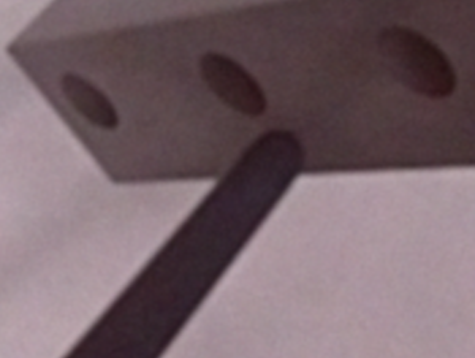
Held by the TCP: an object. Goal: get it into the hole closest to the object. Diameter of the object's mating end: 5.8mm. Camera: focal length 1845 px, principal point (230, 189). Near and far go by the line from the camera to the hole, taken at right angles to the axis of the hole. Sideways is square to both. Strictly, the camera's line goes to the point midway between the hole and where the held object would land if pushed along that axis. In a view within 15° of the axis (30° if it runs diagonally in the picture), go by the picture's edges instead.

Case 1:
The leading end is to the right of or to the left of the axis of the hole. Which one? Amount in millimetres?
Right, 6.2 mm
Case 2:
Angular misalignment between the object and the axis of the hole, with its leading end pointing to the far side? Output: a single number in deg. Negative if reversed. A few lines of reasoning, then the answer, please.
If it were straight, the object would be seen about 62° from end-on
It's seen about 55° from end-on
Its back end leans 62 - 55 = 7° to the near side, so its leading end points to the far side
So: 7
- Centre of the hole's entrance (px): (232, 84)
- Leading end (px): (290, 141)
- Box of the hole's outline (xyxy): [198, 52, 266, 115]
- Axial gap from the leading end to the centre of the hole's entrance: 0.6 mm
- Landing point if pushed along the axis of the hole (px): (294, 135)
